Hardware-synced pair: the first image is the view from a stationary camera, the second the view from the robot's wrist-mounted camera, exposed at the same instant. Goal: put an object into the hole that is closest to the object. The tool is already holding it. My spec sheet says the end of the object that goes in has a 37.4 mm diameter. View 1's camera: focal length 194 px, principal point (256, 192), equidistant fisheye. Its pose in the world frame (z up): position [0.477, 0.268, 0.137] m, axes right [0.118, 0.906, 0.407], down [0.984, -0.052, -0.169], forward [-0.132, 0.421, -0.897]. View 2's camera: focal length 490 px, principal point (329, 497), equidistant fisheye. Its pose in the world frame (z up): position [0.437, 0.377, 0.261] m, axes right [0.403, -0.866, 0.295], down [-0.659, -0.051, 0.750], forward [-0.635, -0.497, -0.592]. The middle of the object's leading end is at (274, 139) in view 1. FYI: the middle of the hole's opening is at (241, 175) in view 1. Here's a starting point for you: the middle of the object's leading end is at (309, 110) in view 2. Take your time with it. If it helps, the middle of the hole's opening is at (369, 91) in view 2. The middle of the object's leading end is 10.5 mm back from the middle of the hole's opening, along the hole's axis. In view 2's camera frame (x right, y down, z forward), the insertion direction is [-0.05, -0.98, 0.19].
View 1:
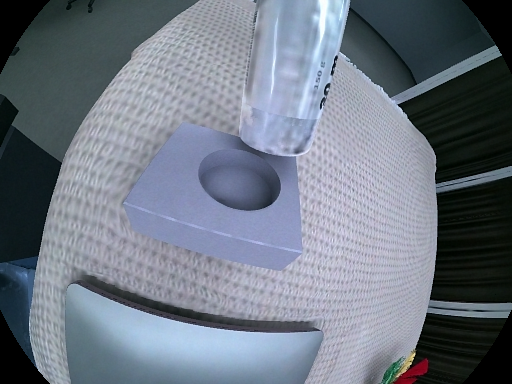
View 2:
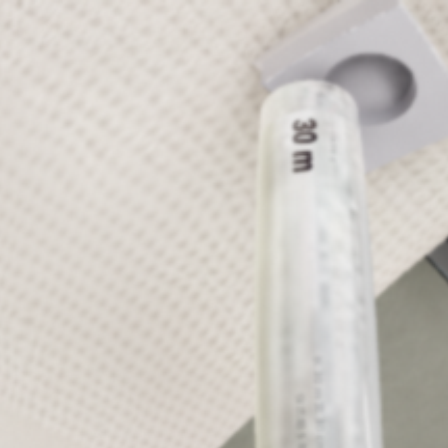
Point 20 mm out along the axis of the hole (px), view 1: (253, 139)
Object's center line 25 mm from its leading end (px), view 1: (285, 92)
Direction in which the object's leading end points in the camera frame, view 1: [-0.15, 0.77, 0.62]
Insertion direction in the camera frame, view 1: [-0.29, 0.64, 0.71]
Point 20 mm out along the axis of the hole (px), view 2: (374, 116)
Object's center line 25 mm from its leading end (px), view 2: (310, 155)
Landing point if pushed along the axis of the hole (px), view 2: (308, 97)
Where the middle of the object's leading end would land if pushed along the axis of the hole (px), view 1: (268, 155)

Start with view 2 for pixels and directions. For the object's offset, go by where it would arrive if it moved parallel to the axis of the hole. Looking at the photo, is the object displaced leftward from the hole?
Yes

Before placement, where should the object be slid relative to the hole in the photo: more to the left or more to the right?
It should be slid more to the right.

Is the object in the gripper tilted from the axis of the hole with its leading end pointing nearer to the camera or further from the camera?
Nearer

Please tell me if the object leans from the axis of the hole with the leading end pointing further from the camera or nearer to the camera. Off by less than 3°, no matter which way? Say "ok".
Nearer

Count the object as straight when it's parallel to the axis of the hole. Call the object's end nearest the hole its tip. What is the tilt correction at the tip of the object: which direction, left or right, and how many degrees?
Left, 2°
